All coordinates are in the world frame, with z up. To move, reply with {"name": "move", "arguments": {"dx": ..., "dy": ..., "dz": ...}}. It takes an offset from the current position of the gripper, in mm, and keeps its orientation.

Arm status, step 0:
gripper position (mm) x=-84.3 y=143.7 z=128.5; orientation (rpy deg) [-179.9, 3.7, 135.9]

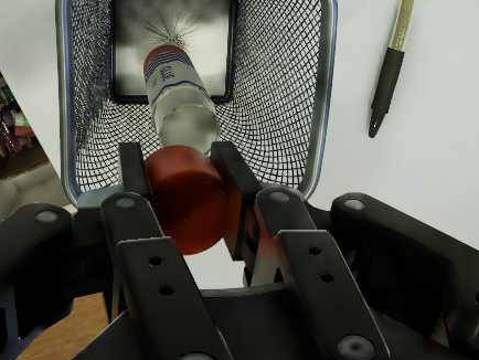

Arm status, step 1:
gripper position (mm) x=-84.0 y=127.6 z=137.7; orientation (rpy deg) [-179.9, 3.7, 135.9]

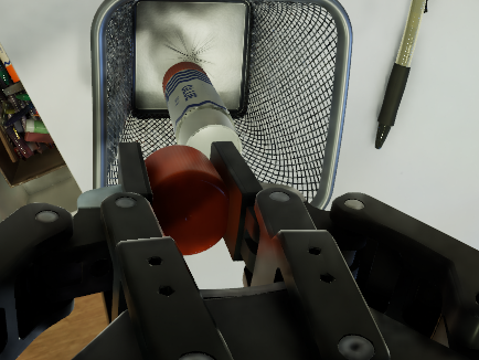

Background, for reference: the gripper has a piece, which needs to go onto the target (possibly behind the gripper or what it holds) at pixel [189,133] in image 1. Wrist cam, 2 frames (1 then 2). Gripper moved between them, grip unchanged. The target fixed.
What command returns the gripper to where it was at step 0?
{"name": "move", "arguments": {"dx": -0.3, "dy": 16.1, "dz": -9.2}}
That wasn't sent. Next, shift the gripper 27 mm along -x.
{"name": "move", "arguments": {"dx": -27.0, "dy": 0.0, "dz": 0.0}}
